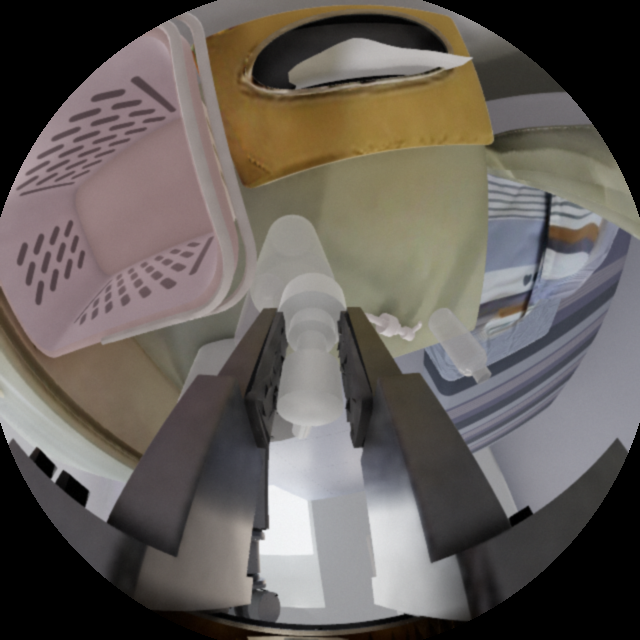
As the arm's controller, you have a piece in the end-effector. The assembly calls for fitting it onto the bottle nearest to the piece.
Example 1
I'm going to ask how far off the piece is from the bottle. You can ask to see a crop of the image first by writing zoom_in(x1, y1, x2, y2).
zoom_in(140, 120, 450, 430)
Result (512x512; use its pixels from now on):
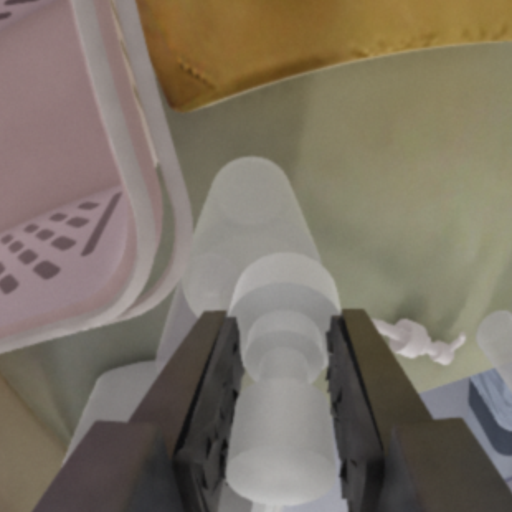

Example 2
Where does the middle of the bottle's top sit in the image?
(253, 302)

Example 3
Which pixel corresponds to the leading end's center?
(286, 299)

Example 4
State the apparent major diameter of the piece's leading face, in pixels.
103

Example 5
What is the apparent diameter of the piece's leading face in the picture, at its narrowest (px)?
88

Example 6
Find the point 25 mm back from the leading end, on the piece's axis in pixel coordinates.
(282, 368)

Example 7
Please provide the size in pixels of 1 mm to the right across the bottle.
3.4

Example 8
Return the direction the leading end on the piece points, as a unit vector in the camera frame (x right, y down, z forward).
[0.00, -0.59, 0.81]

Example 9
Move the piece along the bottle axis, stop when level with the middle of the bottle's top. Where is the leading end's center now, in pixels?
(280, 269)

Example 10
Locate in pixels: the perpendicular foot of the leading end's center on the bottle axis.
(254, 335)

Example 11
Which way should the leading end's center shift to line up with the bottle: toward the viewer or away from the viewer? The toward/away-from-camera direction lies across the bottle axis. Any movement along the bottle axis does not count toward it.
Away

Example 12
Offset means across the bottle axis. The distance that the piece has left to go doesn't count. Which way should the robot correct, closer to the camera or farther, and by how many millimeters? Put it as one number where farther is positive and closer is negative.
+10 mm

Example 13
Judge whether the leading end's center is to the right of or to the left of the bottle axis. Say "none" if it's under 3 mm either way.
Right

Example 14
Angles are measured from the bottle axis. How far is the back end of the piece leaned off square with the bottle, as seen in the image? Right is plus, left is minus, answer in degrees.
-7°

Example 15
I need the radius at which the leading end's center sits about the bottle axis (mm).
13
